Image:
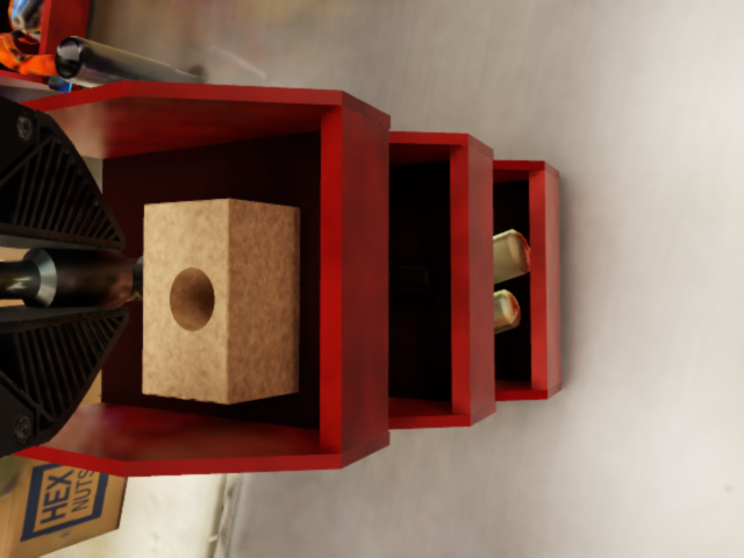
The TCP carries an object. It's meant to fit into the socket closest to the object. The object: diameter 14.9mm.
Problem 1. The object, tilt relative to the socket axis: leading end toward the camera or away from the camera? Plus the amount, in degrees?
0 degrees

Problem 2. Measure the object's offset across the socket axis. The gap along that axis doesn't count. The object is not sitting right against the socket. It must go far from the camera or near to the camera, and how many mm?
Far from the camera, by 2.7 mm.

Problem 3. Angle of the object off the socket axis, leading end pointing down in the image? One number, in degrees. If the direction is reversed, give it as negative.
-1

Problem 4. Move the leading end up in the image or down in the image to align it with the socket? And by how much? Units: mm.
Down, 5.7 mm
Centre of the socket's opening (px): (191, 299)
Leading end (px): (112, 278)
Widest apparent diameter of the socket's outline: 64 px
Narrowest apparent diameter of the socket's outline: 45 px
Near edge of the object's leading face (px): (132, 278)
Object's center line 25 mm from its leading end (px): (23, 280)
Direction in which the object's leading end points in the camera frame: [0.54, -0.01, 0.84]
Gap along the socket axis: 29.7 mm
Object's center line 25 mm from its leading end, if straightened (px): (23, 278)
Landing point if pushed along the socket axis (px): (198, 279)
